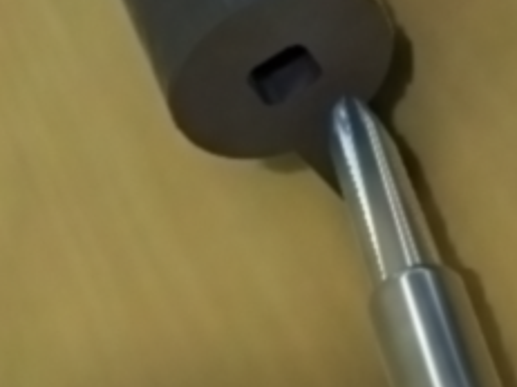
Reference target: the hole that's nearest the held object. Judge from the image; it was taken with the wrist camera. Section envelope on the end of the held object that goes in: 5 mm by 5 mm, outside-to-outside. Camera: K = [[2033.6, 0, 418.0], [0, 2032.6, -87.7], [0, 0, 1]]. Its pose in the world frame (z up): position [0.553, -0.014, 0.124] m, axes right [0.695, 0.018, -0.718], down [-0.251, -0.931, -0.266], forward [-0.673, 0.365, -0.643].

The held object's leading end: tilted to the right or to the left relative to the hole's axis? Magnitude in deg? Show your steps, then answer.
Leading end at (345, 96)
20 mm back along its center line: (408, 279)
If it were straight, that would be at (436, 272)
The difference has a component of 28.2 px to the left
At about 12.89 px/mm, that's 28.2 / 12.89 = 2.2 mm
Its tail end leans asin(2.2 / 20) = 6° that way, so its leading end points to the right
Answer: Right, 6°
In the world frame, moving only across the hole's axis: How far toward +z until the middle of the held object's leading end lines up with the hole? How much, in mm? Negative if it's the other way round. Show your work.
Move to the right ≈ -3.7 mm, along [0.67, 0.47, -0.57]
Move away from the viewer ≈ -3.0 mm, along [-0.47, -0.33, -0.82]
z: -3.7 × -0.57 + -3.0 × -0.82 = 4.6 mm
Answer: 4.6
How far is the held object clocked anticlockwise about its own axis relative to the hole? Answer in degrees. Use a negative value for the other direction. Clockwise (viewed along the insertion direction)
4
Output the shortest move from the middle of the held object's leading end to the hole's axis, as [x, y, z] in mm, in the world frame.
[-1.1, -0.8, 4.6]
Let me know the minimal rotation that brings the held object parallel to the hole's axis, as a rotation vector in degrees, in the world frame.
[4, 3, 4]
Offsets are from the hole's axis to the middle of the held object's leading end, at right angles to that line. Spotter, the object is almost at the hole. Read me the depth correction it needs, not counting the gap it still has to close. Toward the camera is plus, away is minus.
+3.0 mm
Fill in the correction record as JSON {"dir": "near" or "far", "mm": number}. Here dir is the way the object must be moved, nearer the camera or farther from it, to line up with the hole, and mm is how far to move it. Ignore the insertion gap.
{"dir": "near", "mm": 3.0}
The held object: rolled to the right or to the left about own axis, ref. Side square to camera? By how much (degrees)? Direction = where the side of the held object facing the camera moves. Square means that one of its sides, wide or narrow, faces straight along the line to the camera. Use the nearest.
Left, 14°
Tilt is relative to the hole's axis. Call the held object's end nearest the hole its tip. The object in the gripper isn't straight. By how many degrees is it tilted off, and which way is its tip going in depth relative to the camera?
2°, tip away from the camera
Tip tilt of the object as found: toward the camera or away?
As found, the tip is tilted 2° away from the camera.
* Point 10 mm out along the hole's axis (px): (326, 159)
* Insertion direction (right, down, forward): [-0.38, -0.62, 0.68]
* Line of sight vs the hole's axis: 49°
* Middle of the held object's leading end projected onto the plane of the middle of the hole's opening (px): (334, 76)
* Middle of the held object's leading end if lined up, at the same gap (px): (295, 96)
